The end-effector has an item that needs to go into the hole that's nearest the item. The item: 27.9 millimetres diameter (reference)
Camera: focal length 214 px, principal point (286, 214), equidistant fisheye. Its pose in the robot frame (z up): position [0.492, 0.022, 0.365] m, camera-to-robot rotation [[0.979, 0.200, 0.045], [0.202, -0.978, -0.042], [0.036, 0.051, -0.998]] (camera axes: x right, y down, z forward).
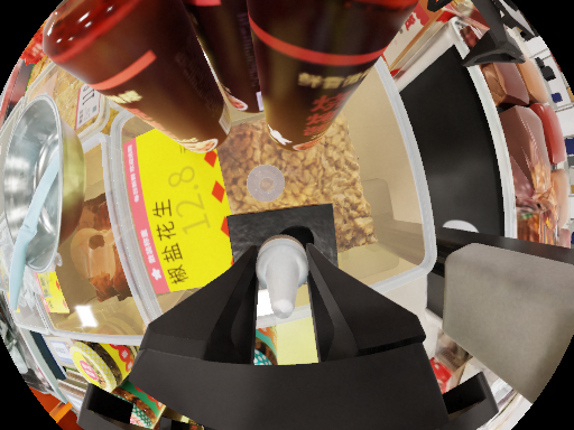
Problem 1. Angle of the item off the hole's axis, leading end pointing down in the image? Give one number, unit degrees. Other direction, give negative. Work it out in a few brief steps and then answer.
Leading end at (281, 257)
50 mm back along its center line: (283, 299)
If it were straight, that would be at (283, 291)
The difference has a component of 8.9 px down in the image
At about 2.45 px/mm, that's 8.9 / 2.45 = 3.6 mm
Its back end leans asin(3.6 / 50) = 4° that way, so its leading end points up in the image
So: -4

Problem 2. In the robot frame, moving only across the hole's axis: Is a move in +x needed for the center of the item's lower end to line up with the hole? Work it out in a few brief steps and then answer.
Move right ≈ 9.3 mm, along [0.98, 0.20, 0.00]
Move down in the image ≈ -3.9 mm, along [0.20, -0.98, 0.00]
x: 9.3 × 0.98 + -3.9 × 0.2 = 8.3 mm
So: yes

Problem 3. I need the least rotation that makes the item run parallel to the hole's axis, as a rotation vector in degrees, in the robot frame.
[-4, -1, 0]

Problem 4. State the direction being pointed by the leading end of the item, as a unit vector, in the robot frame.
[-0.01, 0.07, -1.00]

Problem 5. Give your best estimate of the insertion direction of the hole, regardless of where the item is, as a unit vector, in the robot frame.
[0.00, 0.00, -1.00]

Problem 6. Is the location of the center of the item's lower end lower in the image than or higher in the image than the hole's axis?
lower

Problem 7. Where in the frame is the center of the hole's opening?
(297, 249)

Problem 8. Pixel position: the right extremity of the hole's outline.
(321, 249)

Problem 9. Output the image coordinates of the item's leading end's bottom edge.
(282, 279)

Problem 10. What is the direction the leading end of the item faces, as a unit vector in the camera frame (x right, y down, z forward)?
[-0.03, -0.12, 0.99]

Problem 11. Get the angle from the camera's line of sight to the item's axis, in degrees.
18

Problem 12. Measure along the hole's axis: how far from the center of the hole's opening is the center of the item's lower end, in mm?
Can't tell exactly from nearly end-on: about 0 to 11 mm. A side view would settle it.

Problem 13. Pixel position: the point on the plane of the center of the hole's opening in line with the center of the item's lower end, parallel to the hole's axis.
(281, 256)
